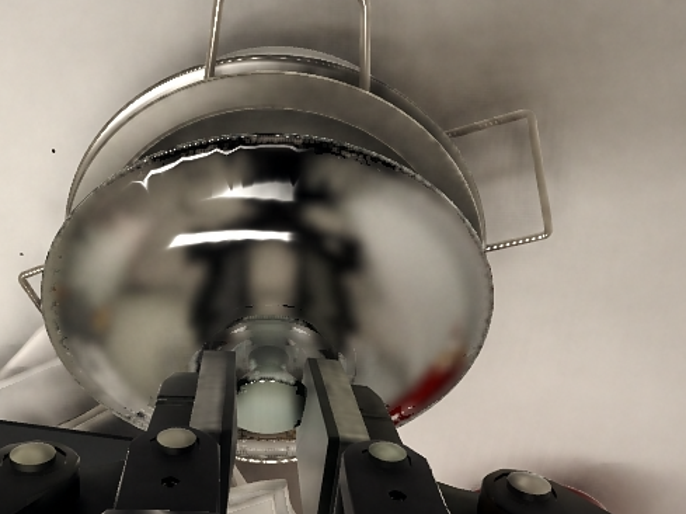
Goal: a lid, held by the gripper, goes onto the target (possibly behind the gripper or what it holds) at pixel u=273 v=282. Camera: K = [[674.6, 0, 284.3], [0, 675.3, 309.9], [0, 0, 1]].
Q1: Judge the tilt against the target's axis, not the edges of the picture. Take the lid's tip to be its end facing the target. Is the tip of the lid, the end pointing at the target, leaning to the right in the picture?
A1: No

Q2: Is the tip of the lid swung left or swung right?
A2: It's swung left.

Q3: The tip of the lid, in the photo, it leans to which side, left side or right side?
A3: left

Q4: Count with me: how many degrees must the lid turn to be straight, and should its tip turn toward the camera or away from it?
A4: 8 degrees, away from the camera.

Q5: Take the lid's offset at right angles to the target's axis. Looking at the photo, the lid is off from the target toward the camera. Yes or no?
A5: No

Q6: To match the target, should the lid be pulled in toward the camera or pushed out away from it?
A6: Pulled in

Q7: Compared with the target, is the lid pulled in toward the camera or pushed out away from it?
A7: Pushed out
